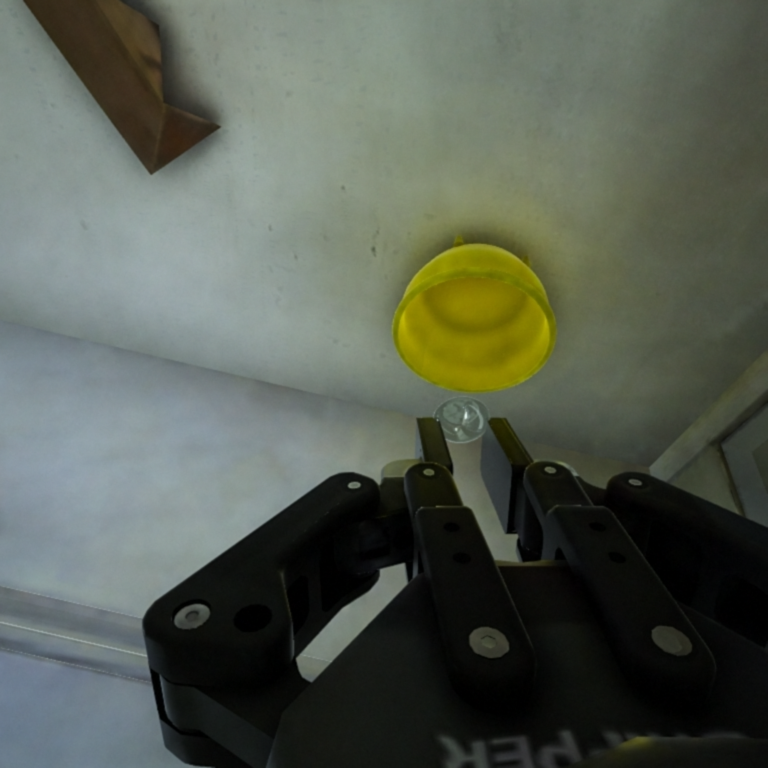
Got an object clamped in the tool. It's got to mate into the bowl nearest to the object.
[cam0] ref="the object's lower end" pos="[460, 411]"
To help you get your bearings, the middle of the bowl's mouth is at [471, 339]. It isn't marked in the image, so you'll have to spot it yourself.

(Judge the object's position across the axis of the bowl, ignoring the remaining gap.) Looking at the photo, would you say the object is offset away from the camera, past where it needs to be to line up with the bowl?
Yes
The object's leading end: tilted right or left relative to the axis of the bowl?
left
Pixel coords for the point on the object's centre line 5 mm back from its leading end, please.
[462, 423]
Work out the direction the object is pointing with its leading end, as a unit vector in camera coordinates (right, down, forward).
[-0.01, -0.71, 0.71]
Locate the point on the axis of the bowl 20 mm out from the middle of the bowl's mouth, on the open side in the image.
[468, 379]
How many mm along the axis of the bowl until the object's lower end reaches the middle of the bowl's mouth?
30 mm
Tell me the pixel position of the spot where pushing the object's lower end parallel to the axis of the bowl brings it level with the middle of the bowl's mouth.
[465, 351]
